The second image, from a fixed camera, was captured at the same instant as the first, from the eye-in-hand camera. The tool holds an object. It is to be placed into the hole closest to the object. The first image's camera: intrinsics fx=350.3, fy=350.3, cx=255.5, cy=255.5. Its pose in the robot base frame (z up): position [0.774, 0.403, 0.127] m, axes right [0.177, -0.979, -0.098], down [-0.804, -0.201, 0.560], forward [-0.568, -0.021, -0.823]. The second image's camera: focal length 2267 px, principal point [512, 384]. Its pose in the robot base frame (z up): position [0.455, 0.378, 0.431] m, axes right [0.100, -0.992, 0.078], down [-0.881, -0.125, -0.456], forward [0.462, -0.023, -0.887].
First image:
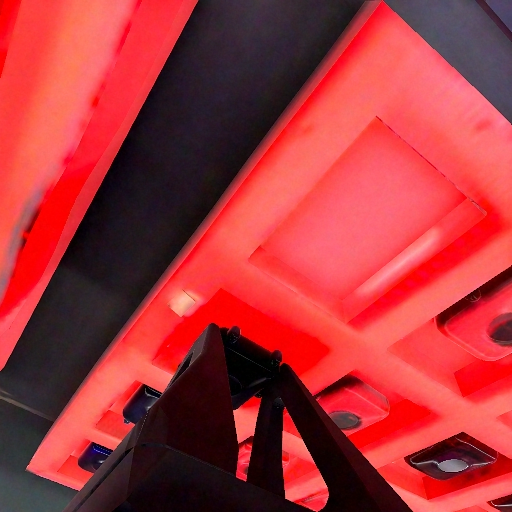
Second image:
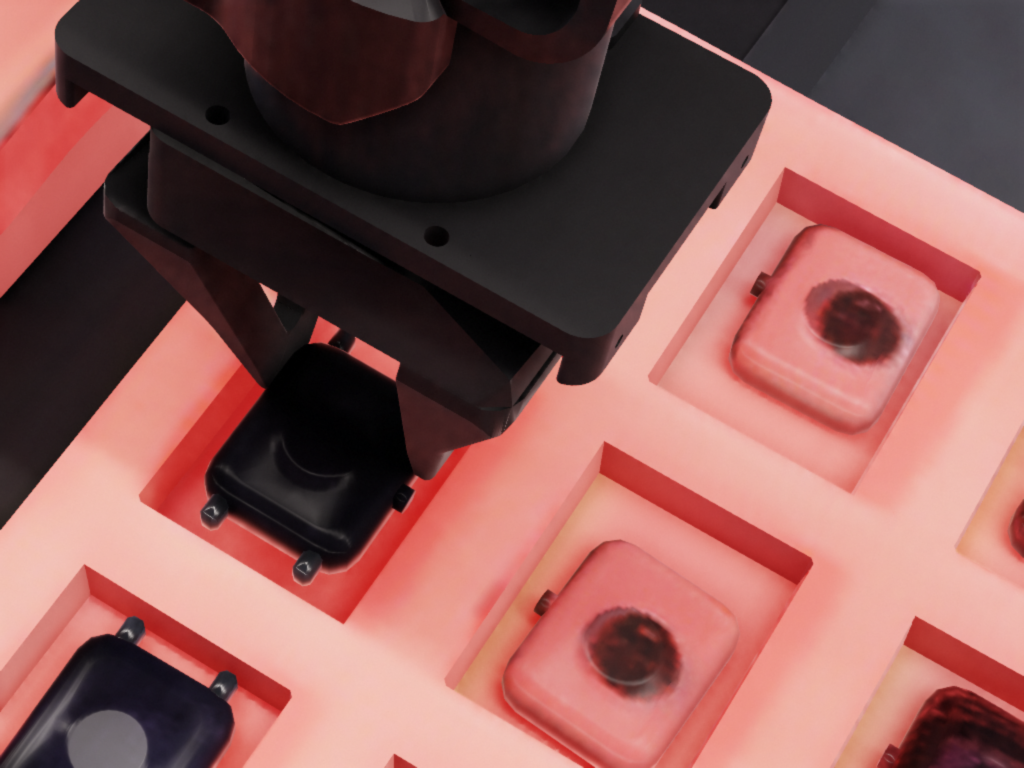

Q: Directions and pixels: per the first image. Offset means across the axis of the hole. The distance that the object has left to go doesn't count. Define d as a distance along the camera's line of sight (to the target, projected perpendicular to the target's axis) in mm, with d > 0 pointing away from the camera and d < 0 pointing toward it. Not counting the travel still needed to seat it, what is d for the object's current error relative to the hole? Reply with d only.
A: 5
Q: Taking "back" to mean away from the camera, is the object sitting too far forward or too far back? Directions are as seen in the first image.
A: too far back
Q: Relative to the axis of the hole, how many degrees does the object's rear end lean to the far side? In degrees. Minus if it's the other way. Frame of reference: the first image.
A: -1
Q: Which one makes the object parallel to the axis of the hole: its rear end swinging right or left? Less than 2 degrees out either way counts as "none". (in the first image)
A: none
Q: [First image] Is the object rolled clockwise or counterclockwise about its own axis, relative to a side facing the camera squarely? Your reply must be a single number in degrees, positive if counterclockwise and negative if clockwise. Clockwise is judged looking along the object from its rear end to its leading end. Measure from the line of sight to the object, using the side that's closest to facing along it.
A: -26
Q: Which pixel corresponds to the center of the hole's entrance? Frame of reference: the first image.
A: [229, 355]
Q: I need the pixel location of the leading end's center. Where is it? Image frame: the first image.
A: [227, 364]
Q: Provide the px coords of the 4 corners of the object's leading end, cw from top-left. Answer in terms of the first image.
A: [219, 320], [286, 358], [233, 401], [172, 370]
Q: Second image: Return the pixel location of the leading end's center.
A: [324, 464]
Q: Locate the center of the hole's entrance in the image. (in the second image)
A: [327, 442]
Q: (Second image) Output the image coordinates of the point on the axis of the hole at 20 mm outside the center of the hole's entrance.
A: [328, 397]
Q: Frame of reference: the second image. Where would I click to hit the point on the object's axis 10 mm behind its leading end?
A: [325, 441]
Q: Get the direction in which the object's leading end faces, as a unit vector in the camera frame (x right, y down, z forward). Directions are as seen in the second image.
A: [-0.09, 0.48, 0.88]
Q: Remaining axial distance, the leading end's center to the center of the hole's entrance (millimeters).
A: 1 mm
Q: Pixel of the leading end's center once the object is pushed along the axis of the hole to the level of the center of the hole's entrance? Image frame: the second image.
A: [324, 466]
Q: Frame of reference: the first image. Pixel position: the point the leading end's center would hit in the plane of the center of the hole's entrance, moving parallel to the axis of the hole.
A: [227, 362]
